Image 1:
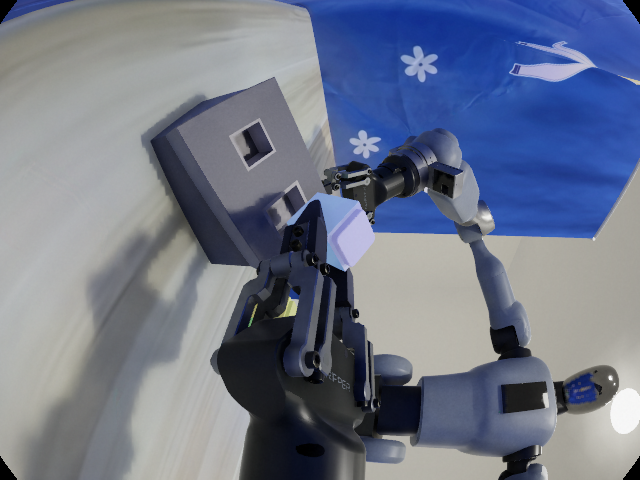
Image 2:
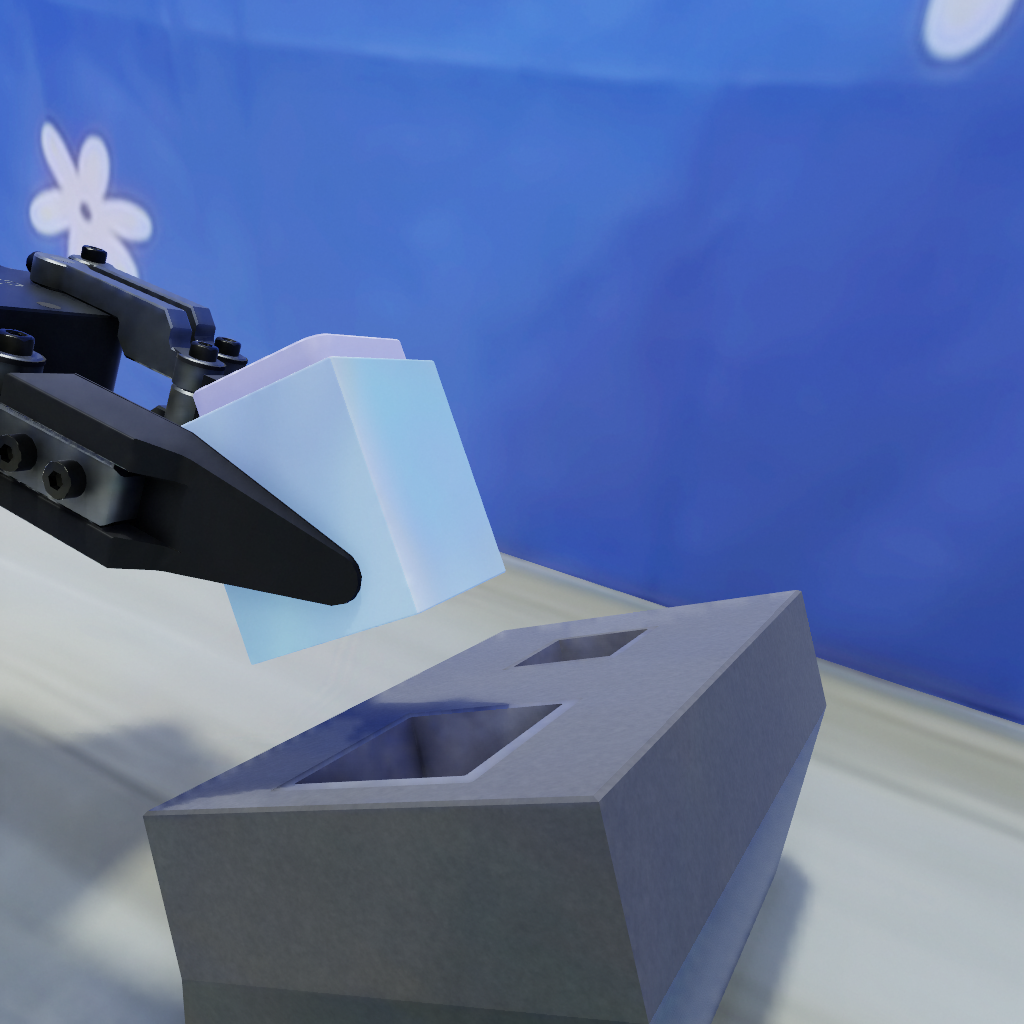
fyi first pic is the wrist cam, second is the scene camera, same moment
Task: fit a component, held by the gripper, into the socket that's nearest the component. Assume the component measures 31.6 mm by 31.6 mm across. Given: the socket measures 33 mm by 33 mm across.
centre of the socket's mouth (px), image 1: (290, 214)
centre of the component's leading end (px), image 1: (312, 223)
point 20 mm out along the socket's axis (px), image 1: (308, 217)
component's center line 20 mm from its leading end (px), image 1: (331, 230)
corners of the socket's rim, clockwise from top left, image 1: (265, 210), (296, 184), (312, 218), (285, 245)
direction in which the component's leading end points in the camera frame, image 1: [-0.65, -0.26, 0.72]
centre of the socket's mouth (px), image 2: (434, 742)
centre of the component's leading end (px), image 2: (385, 616)
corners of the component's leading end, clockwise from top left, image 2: (250, 665), (359, 617), (507, 571), (419, 613)
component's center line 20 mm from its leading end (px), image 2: (345, 499)
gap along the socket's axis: 22.6 mm
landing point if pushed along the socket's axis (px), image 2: (416, 750)
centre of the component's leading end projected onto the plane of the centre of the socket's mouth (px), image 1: (292, 219)
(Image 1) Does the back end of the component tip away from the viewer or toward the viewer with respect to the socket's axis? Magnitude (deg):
3° toward
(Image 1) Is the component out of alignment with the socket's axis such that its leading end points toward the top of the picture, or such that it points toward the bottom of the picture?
up
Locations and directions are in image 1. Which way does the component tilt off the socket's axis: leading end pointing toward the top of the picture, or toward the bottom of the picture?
up
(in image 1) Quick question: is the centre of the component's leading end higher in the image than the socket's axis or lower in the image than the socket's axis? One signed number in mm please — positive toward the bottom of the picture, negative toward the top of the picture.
3.4
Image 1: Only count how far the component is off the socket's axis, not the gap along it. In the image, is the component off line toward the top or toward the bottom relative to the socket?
Toward the bottom
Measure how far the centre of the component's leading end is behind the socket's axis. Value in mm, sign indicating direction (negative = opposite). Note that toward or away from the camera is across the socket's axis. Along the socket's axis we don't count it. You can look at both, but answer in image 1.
1.9
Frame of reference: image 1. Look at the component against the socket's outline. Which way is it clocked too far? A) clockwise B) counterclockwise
B
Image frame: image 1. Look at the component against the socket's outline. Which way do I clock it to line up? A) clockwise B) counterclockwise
A
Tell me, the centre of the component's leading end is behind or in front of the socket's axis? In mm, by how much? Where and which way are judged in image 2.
2.3 mm in front
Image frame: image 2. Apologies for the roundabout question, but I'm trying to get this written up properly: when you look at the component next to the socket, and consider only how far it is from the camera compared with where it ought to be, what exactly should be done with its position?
Move it farther from the camera
